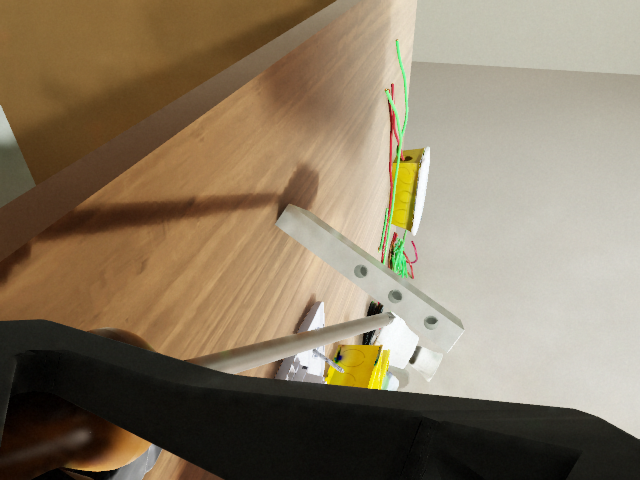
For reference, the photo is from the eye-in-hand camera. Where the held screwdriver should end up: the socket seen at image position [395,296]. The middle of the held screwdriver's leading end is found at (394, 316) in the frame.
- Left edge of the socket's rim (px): (388, 296)
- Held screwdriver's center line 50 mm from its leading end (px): (351, 328)
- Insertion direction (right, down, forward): [0.25, 0.04, 0.97]
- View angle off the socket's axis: 7 degrees
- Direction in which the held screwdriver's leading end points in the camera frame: [0.47, 0.06, 0.88]
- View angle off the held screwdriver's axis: 19 degrees
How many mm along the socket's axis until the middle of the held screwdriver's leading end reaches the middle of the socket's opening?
Unclear from nearly end-on: roughly 0 to 17 mm. A look from the side would help.
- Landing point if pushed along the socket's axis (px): (396, 314)
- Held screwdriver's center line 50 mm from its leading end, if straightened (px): (381, 332)
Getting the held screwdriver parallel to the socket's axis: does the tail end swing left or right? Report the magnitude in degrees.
Right, 13 degrees
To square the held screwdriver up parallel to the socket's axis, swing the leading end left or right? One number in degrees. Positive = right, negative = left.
-13
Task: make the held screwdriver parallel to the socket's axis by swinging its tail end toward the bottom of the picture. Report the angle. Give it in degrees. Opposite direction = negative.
1
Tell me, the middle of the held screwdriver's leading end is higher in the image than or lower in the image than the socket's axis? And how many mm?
Lower, 9 mm
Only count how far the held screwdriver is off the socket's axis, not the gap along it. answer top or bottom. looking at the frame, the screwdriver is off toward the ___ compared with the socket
bottom
